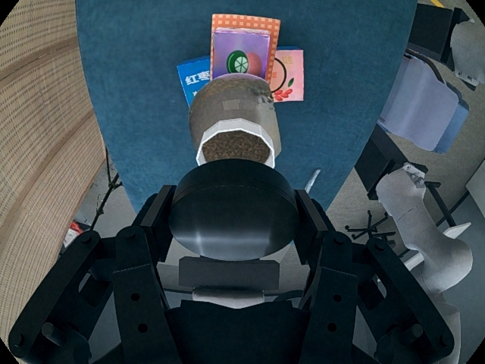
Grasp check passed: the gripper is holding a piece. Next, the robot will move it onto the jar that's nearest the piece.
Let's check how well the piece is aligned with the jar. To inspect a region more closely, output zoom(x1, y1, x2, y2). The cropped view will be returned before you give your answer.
zoom(140, 100, 330, 290)
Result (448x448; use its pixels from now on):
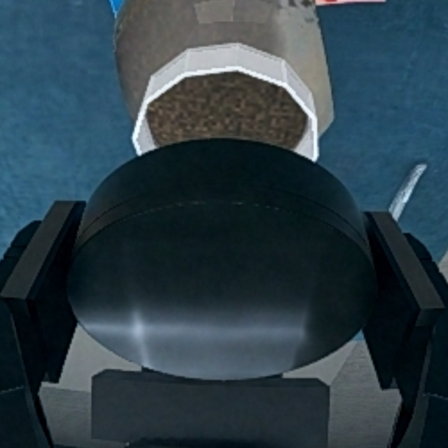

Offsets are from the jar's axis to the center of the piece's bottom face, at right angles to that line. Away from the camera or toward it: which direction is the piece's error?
Toward the camera.

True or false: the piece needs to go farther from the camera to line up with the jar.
True

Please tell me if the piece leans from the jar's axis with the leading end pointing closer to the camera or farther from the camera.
Farther

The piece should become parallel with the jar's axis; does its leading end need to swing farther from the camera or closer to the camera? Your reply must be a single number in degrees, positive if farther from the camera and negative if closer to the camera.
-4
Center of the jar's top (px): (225, 147)
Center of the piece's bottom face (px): (222, 253)
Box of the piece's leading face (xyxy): [81, 137, 362, 326]
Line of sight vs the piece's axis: 50°
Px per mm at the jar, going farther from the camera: 2.5
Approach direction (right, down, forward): [-0.01, -0.72, 0.69]
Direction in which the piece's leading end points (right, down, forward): [-0.02, -0.67, 0.74]
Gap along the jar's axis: 46.1 mm
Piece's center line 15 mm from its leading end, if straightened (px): (220, 310)
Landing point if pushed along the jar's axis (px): (225, 127)
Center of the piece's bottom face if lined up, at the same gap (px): (222, 272)
